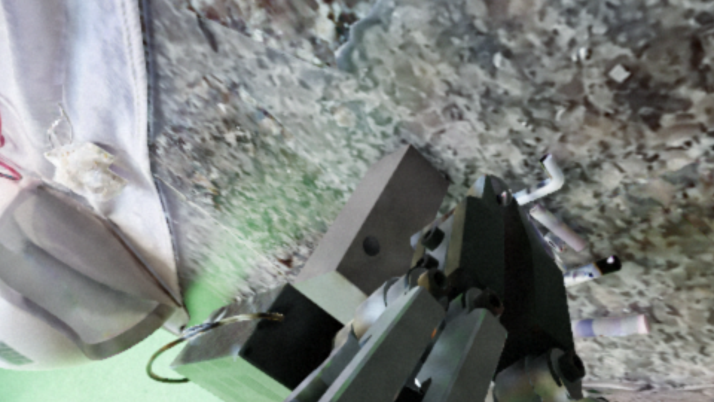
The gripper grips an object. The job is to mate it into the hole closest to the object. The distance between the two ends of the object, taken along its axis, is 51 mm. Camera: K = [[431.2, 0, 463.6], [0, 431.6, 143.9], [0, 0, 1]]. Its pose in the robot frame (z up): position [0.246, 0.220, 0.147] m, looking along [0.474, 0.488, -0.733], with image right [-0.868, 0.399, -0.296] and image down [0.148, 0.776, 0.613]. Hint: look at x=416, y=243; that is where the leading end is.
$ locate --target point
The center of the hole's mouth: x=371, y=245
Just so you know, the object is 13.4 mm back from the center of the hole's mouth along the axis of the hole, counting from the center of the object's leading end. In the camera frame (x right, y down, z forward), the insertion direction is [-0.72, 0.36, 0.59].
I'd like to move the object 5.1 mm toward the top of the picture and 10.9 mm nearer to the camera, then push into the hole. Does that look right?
Not yet. Swing the object's tail end 10° toward the bottom of the picture and 2° further from the camera, pivoting on its leading end. Then make that move, and push it straight in.
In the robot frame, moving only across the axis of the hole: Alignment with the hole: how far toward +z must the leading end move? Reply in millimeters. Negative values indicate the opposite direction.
5.8
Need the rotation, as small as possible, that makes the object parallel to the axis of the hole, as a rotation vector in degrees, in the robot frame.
[-1, 4, -9]
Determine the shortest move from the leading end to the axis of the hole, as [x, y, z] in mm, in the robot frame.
[2.9, -10.2, 5.8]
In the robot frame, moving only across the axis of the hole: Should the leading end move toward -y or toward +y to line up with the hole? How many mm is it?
-y, 10.2 mm
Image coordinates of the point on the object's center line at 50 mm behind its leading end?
x=503, y=186
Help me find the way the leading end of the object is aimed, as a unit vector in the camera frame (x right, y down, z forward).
[-0.63, 0.51, 0.58]
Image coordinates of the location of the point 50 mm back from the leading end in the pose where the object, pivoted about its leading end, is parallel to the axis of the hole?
x=517, y=209
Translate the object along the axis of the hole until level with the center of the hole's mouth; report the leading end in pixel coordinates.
x=395, y=250
